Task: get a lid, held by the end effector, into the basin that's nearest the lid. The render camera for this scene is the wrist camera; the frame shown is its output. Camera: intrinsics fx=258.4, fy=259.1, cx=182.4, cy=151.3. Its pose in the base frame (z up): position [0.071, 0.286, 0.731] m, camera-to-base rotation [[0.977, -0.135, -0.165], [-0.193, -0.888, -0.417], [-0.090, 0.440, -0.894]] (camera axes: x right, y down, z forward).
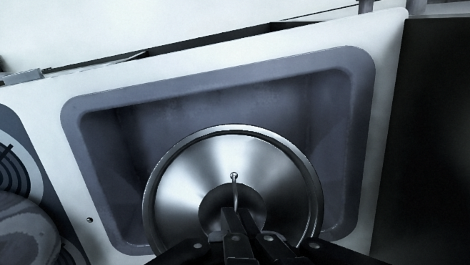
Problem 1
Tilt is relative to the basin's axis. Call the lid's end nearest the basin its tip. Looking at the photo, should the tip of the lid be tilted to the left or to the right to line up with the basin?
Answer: To the right.
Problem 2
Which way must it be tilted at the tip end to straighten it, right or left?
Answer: right
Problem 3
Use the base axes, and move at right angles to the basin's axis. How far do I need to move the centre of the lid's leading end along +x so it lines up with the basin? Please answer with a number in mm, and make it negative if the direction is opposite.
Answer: -10.9
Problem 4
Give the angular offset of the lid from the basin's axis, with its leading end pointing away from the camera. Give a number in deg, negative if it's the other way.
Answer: +15
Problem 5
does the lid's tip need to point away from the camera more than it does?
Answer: no
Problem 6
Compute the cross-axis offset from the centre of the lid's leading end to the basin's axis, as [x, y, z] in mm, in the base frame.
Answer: [-10.9, -9.9, 0.0]
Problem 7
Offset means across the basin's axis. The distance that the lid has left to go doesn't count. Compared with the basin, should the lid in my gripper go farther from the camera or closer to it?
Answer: It should go farther from the camera.
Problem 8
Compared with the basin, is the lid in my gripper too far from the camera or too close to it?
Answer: It's too close to the camera.
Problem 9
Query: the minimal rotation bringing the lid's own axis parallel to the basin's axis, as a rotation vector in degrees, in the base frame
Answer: [15, -6, 0]
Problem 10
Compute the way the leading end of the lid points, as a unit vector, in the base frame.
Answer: [-0.11, -0.25, -0.96]
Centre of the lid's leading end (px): [230, 209]
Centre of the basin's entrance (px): [214, 176]
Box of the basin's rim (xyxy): [72, 65, 354, 247]
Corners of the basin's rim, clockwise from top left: [72, 114], [354, 65], [340, 230], [124, 247]
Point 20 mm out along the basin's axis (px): [215, 188]
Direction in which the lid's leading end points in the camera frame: [0.03, -0.18, 0.98]
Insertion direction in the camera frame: [0.09, -0.44, 0.89]
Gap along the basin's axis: 62.4 mm
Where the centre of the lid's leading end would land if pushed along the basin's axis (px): [225, 165]
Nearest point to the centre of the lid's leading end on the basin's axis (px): [216, 221]
